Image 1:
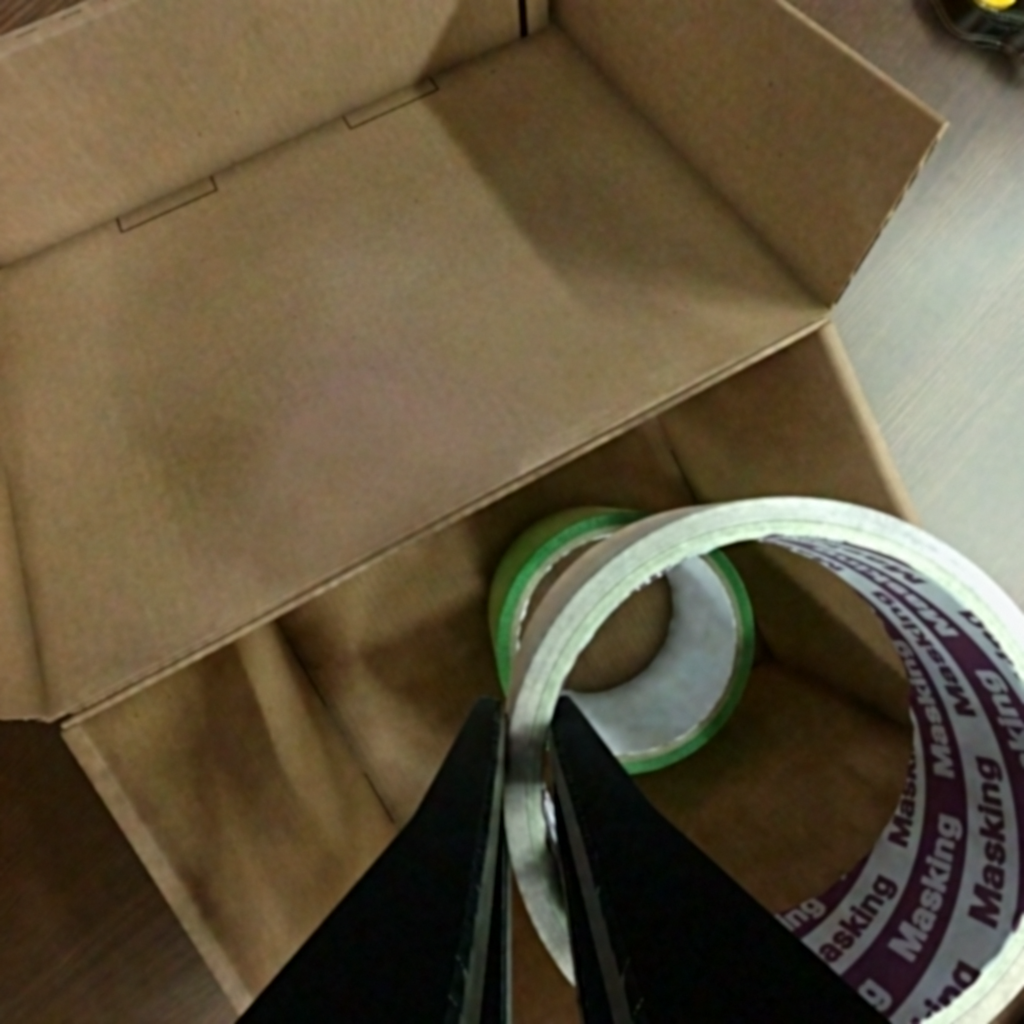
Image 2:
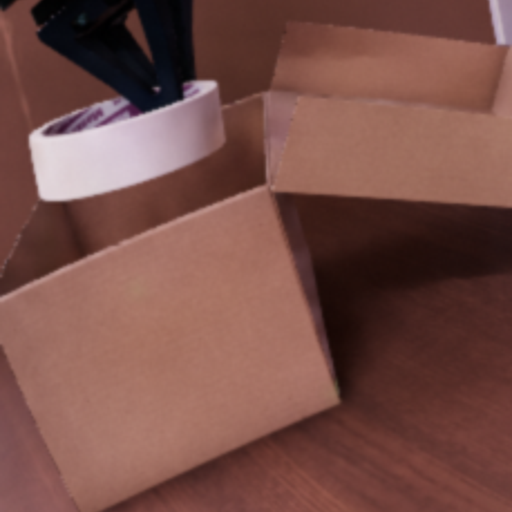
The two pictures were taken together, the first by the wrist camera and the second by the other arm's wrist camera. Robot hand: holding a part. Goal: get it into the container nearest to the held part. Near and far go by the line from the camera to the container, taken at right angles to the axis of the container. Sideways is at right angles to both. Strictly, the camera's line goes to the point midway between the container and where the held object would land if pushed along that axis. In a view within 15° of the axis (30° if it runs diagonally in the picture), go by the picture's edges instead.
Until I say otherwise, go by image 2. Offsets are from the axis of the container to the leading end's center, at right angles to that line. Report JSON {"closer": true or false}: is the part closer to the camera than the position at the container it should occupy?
{"closer": true}
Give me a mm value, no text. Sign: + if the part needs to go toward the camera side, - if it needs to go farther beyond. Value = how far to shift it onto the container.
-26.2
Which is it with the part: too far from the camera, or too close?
Too close to the camera, 26.2 mm.
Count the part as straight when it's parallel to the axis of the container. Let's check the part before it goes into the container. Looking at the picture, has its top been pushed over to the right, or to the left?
Right
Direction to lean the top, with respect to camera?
Toward the camera.
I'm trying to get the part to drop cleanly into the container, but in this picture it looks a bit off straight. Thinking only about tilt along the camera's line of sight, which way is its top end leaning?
Away from the camera
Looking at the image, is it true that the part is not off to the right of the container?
Yes
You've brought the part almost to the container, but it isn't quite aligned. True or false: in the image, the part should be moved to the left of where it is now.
False
